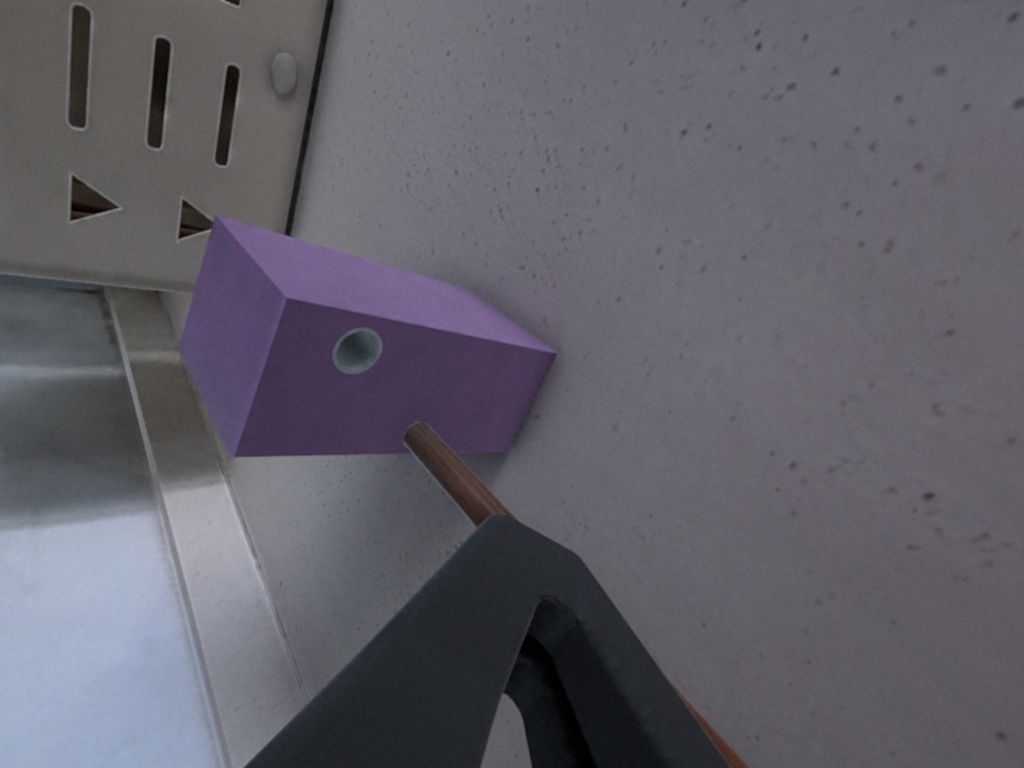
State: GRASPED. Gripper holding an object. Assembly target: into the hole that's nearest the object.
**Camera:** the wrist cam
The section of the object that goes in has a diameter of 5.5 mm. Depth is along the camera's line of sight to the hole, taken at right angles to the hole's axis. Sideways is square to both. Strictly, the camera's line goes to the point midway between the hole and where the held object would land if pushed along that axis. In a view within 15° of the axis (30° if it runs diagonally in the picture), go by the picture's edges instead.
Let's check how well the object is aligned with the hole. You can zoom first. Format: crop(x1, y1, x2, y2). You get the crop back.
crop(270, 310, 490, 530)
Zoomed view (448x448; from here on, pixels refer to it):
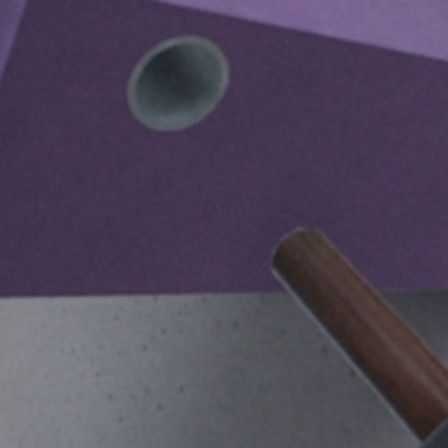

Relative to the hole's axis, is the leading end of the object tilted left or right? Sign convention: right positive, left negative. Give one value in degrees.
-0.1

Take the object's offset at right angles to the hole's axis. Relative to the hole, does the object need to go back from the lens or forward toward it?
Back from the lens, 2 mm.

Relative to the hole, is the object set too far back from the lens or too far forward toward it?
Too far forward toward the lens, 2 mm.

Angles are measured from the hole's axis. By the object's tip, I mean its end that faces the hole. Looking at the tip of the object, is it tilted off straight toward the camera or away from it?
Toward

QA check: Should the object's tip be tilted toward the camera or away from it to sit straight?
The tip should be tilted 14.0° away from the camera.

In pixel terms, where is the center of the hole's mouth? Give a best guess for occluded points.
(179, 84)

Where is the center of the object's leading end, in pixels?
(291, 245)

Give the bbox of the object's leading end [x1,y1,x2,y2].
[265, 221, 315, 267]

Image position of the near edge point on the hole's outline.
(154, 55)

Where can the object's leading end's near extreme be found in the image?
(281, 234)

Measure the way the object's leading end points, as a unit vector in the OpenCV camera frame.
[-0.67, -0.63, 0.40]

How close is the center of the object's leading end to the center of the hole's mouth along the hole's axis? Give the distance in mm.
27 mm

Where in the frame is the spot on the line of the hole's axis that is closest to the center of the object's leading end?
(323, 241)
